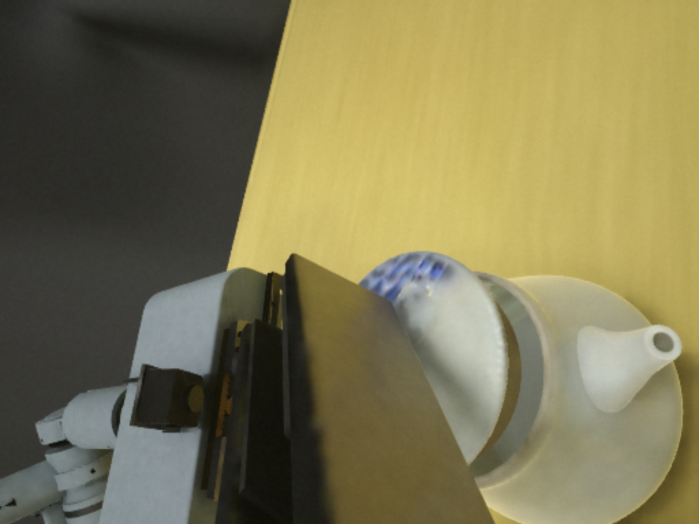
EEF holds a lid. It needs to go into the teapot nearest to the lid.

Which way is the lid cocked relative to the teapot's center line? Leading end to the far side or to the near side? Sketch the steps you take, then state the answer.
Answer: Leading end at x=439, y=369
10 mm back along its center line: x=417, y=365
If it were straight, that would be at x=416, y=364
The difference has a component of 1.1 px to the near side
At about 2.66 px/mm, that's 1.1 / 2.66 = 0.4 mm
Its back end leans asin(0.4 / 10) = 2° that way, so its leading end points to the far side
So: Far side
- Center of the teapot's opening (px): x=451, y=372
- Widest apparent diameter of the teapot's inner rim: 203 px
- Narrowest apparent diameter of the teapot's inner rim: 158 px
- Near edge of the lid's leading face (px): x=521, y=389
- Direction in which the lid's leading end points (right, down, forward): [0.74, 0.24, 0.63]
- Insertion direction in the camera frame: [0.75, 0.29, 0.59]
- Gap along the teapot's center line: 3.9 mm
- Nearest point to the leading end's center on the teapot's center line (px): x=442, y=370
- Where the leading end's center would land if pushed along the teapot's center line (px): x=448, y=371
